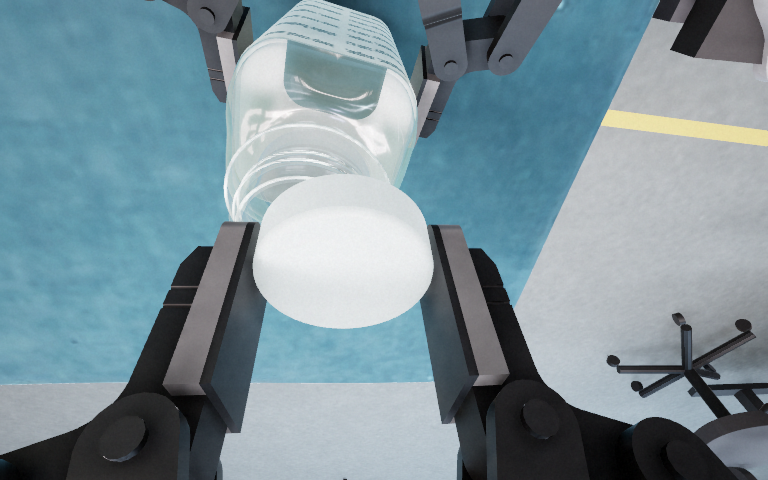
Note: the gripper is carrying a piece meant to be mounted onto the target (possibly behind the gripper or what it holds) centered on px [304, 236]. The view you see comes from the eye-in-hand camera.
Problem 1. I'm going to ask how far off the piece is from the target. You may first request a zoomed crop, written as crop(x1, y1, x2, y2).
crop(180, 60, 530, 410)
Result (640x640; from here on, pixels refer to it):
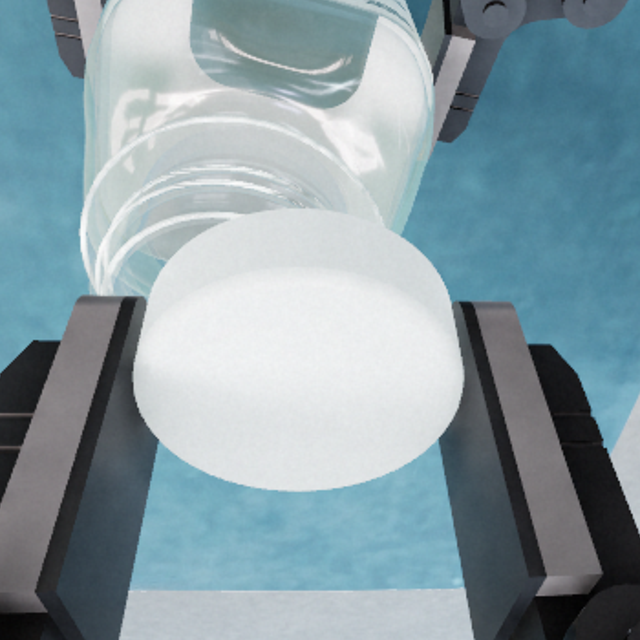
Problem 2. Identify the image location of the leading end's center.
[303, 334]
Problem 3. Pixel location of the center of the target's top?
[227, 322]
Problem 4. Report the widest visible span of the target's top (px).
254
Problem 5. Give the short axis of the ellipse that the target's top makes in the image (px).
193
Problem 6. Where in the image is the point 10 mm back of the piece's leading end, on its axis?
[302, 393]
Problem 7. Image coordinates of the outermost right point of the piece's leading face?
[447, 347]
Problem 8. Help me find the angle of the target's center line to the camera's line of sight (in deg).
39
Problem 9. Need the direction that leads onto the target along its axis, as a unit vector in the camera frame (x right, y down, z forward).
[-0.06, -0.62, 0.78]
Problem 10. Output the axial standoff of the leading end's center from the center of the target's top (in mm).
2
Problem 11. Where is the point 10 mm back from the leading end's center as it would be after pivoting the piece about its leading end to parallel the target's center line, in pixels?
[301, 388]
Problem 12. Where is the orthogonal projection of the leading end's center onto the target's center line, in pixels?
[226, 330]
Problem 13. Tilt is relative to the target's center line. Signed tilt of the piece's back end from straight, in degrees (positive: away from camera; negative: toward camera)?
+5°
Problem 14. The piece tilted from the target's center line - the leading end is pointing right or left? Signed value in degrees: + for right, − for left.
-1
